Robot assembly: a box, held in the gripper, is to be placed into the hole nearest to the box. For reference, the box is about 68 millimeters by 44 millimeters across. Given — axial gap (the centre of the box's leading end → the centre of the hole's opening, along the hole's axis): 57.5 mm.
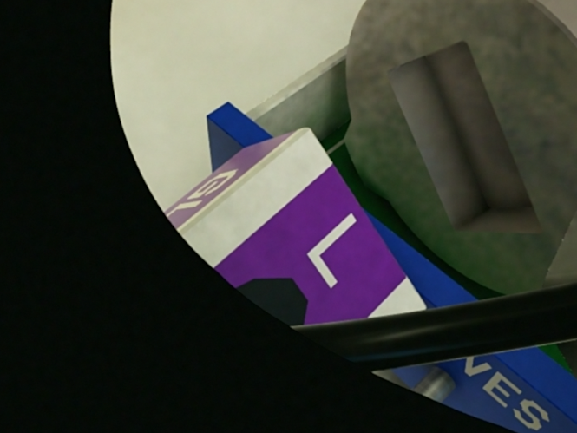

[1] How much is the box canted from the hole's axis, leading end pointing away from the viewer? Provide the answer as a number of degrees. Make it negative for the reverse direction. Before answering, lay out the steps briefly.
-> Leading end at (331, 222)
30 mm back along its center line: (267, 281)
If it were straight, that would be at (255, 267)
The difference has a component of 1.1 px toward the viewer
At about 0.9 px/mm, that's 1.1 / 0.9 = 1.2 mm
Its tail end leans asin(1.2 / 30) = 2° that way, so its leading end points away from the viewer
Answer: 2
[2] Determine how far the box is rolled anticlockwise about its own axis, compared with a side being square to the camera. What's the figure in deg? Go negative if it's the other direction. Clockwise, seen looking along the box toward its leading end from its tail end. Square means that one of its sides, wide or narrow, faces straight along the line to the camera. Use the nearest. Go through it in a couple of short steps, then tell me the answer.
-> Across its leading end, its midline runs from (274, 136) to (385, 301)
Square to the camera, that would run from (261, 147) to (404, 300)
So it's rolled about 20° clockwise
Answer: -20
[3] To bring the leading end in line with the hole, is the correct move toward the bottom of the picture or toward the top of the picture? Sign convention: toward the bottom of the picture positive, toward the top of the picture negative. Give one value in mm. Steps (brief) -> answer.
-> Leading end at (331, 222), hole at (459, 146)
Gap along the axis ≈ 57.5 mm
Pushed straight in, it lands at (460, 145)
Its miss has a component of 0.3 px toward the top of the picture
Scale that way ≈ 2.83 px/mm
Offset = 0.3 / 2.83 = 0.1 mm
Answer: 0.1
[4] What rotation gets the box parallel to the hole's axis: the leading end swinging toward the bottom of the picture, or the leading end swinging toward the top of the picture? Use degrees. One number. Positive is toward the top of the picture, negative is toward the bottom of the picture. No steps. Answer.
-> -11
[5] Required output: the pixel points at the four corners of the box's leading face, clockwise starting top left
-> (244, 146), (309, 124), (429, 308), (348, 296)
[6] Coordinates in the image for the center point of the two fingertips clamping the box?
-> (195, 344)
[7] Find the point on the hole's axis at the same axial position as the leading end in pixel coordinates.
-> (331, 223)
